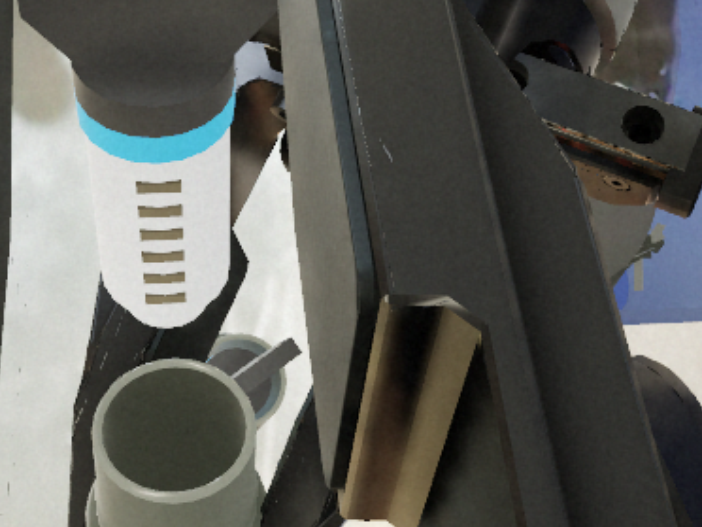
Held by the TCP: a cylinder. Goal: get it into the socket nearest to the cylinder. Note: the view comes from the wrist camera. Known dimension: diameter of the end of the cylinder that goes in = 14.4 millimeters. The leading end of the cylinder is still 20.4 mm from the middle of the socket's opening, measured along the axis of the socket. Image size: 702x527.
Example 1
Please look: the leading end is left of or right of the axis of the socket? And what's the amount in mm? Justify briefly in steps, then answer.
Leading end at [167, 293], socket at [174, 424]
Gap along the axis ≈ 20.4 mm
Pushed straight in, it lands at [172, 387]
Its miss has a component of 0.4 px left
Scale that way ≈ 7.82 px/mm
Offset = 0.4 / 7.82 = 0.1 mm
So: left, 0.1 mm

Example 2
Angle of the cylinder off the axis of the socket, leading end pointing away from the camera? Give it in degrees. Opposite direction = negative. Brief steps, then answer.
If it were straight, the cylinder would be seen about 37° from end-on
It's seen about 37° from end-on
Its tail end leans 37 - 37 = 0°
So: 0

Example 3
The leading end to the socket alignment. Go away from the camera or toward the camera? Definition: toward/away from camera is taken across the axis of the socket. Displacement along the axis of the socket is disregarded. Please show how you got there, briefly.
Leading end at [167, 293], socket at [174, 424]
Gap along the axis ≈ 20.4 mm
Pushed straight in, it lands at [172, 387]
Its miss has a component of 38.0 px away from the camera
Scale that way ≈ 6.69 px/mm
Offset = 38.0 / 6.69 = 5.7 mm
So: toward

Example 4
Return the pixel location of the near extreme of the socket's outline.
[177, 490]

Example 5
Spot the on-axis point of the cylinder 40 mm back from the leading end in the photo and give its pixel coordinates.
[151, 33]

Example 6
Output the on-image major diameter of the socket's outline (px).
146 px

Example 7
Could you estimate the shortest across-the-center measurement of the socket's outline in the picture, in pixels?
125 px

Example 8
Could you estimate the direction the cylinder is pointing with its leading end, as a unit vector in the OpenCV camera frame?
[-0.04, 0.65, 0.76]

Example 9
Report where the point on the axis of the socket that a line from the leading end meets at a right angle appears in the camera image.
[169, 332]

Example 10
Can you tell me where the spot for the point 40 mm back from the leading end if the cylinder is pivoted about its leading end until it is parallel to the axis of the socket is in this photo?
[153, 36]
